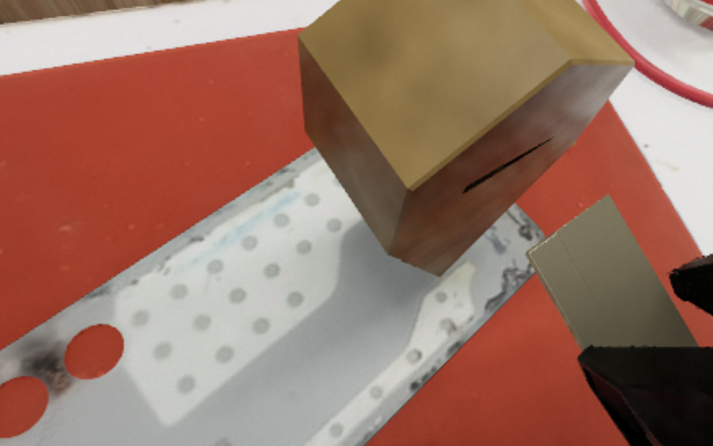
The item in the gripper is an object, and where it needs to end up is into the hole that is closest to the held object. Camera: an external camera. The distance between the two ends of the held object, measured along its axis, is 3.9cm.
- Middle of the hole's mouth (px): (511, 162)
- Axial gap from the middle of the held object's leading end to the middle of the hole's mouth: 0.014 m
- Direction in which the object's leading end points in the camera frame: [-0.50, -0.86, 0.04]
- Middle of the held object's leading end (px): (568, 222)

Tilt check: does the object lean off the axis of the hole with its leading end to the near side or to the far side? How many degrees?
14° to the near side

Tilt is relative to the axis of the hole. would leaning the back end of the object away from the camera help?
no
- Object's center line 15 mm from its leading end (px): (616, 302)

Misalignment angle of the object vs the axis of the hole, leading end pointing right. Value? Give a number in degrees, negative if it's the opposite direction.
9

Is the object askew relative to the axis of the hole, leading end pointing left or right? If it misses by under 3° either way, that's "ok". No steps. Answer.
Right
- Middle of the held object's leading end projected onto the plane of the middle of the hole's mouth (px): (515, 156)
